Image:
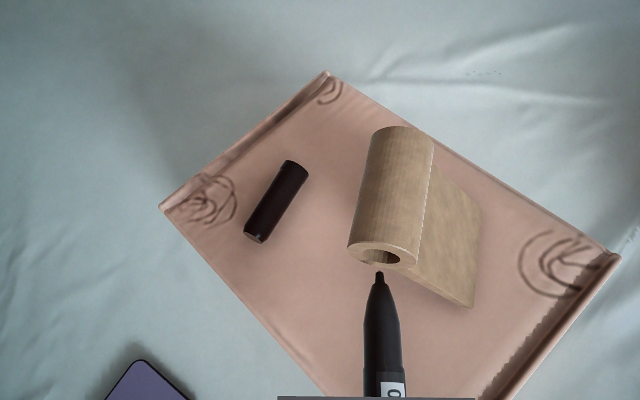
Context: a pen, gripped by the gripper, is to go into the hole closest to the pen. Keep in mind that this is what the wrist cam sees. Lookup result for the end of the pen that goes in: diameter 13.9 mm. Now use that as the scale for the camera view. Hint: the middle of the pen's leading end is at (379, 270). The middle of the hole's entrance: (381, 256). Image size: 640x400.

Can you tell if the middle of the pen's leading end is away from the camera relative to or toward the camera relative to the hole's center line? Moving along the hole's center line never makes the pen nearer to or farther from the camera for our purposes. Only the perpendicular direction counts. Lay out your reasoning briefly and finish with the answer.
Leading end at (379, 270), hole at (381, 256)
Gap along the axis ≈ 3.3 mm
Pushed straight in, it lands at (380, 262)
Its miss has a component of 5.6 px away from the camera
Scale that way ≈ 0.83 px/mm
Offset = 5.6 / 0.83 = 6.7 mm
Answer: away
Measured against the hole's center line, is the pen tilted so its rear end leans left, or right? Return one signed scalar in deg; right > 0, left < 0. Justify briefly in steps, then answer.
Leading end at (379, 270)
30 mm back along its center line: (382, 347)
If it were straight, that would be at (365, 346)
The difference has a component of 17.2 px right
At about 2.76 px/mm, that's 17.2 / 2.76 = 6.2 mm
Its rear end leans asin(6.2 / 30) = 12° that way, so its leading end points left
Answer: 12
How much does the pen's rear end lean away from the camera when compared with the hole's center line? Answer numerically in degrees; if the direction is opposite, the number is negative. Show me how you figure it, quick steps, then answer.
If it were straight, the pen would be seen about 72° from end-on
It's seen about 69° from end-on
Its rear end leans 72 - 69 = 3° toward the camera, so its leading end points away from the camera
Answer: -3
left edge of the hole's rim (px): (362, 252)
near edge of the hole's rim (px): (382, 250)
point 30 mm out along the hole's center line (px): (367, 334)
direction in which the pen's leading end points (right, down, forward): [0.03, -0.86, 0.50]
